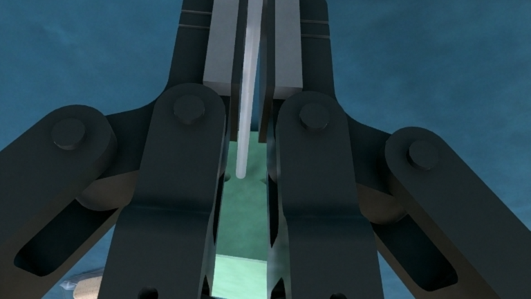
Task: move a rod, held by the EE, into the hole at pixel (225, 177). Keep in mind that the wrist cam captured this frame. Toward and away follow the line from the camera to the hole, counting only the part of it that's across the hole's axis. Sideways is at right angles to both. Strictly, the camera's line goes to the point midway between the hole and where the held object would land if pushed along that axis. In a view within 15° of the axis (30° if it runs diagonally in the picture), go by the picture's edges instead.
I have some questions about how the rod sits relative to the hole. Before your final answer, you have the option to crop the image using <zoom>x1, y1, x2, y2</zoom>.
<zoom>200, 110, 300, 210</zoom>
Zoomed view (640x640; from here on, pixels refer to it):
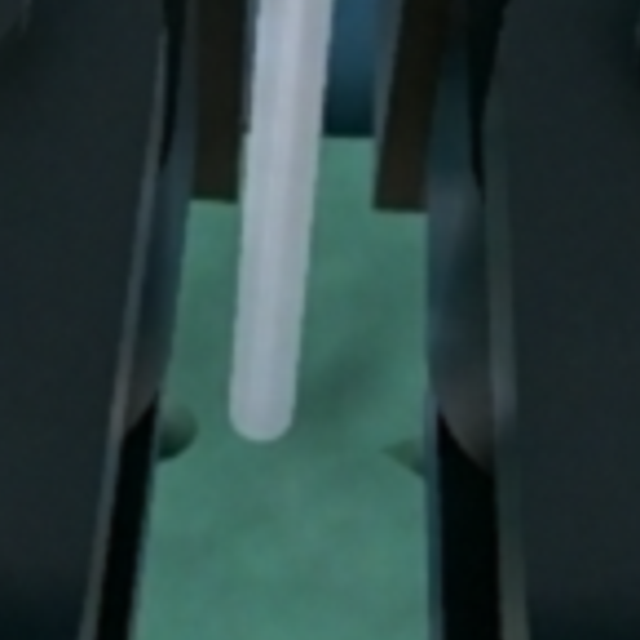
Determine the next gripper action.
Swing the rod's back end 11 deg to the left and 13 deg further from the camera, pivoting on its leading end. Move the rod 6.8 mm to the left and 5.2 mm further from the camera. Then slide it straight in.
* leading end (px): [260, 417]
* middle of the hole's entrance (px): [162, 431]
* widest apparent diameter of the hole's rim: 74 px
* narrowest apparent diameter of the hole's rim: 57 px
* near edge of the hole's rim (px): [172, 458]
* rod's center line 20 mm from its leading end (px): [273, 266]
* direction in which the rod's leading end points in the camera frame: [-0.09, 0.53, 0.84]
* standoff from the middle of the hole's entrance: 3.7 mm
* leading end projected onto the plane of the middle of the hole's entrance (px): [272, 447]
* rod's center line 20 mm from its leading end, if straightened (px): [191, 232]
